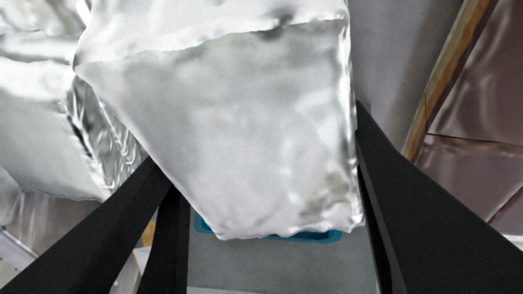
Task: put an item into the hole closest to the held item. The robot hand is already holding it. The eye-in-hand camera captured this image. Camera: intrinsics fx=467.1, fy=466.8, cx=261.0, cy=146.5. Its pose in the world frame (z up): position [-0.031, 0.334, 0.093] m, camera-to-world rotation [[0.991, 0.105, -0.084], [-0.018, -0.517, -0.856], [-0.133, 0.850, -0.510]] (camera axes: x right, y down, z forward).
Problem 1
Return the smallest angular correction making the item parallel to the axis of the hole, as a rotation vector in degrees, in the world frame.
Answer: [-1, 0, -11]
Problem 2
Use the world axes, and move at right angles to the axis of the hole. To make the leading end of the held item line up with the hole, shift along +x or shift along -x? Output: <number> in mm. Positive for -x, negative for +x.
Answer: 9.6
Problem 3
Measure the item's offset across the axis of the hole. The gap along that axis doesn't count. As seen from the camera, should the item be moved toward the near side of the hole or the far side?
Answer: far
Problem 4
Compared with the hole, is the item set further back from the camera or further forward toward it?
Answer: Further forward
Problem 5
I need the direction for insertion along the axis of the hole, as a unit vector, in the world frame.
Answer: [0.00, -1.00, 0.00]
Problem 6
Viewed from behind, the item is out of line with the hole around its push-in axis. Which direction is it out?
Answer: Counterclockwise
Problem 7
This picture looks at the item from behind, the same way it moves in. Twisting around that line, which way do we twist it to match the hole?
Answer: Clockwise.
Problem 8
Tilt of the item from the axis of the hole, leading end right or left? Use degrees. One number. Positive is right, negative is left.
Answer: 11
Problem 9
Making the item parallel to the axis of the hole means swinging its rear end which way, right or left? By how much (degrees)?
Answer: Right, 11°
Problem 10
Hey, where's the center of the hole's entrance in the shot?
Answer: (268, 204)
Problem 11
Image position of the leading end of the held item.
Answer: (289, 207)
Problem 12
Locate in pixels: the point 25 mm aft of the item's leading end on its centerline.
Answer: (278, 178)
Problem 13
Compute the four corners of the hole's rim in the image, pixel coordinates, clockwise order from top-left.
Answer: (209, 170), (335, 180), (334, 241), (199, 229)
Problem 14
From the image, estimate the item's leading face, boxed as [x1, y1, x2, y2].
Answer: [222, 176, 362, 240]
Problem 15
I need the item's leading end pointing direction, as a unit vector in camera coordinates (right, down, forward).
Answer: [0.21, 0.51, 0.84]
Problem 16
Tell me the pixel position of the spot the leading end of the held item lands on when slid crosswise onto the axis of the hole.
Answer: (268, 179)
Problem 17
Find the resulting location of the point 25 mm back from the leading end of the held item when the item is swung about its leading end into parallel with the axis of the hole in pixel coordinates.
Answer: (291, 178)
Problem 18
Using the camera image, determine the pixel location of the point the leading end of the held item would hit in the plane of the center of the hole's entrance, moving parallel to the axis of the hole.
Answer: (287, 230)
